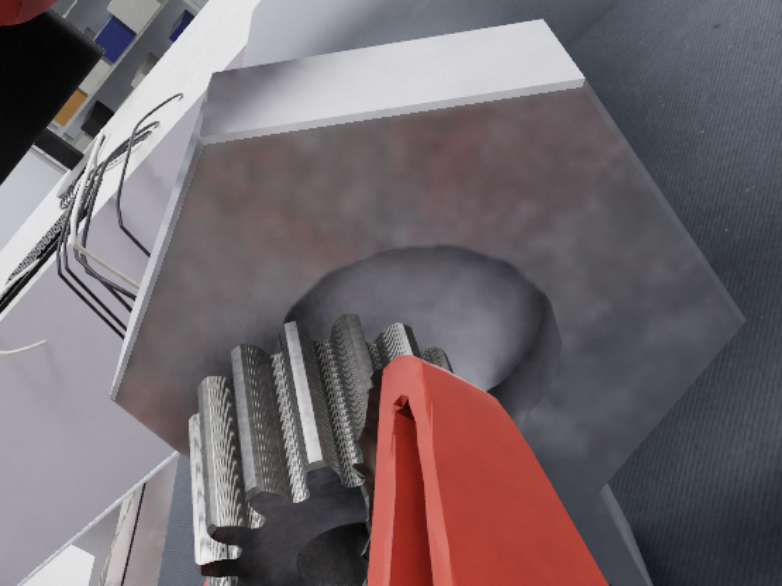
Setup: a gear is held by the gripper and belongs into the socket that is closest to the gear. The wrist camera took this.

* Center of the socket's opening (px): (416, 363)
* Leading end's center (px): (324, 412)
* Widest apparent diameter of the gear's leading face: 269 px
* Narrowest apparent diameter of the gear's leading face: 178 px
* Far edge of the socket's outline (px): (422, 462)
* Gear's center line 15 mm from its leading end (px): (341, 491)
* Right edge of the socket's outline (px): (561, 349)
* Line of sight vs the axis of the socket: 41°
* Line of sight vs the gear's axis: 50°
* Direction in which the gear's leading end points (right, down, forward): [-0.12, -0.63, 0.77]
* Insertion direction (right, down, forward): [0.01, -0.57, 0.82]
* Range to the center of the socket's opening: 13.6 cm
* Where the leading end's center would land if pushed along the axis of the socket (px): (323, 394)
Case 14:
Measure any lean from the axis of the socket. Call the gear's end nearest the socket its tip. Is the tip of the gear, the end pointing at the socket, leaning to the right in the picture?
No
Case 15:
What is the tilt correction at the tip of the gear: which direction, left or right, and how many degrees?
Right, 7°
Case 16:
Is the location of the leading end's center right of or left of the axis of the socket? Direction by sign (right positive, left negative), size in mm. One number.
-14.9
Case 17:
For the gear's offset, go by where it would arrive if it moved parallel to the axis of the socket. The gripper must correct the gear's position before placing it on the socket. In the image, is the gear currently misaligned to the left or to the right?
To the left
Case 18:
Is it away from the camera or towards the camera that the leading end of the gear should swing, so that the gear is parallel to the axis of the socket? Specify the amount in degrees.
6° away
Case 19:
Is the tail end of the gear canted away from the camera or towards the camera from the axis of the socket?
Away
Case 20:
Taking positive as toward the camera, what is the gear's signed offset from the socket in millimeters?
-4.7 mm
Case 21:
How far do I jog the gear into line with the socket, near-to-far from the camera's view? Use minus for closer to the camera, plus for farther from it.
-4.7 mm
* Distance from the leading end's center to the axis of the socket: 15.6 mm
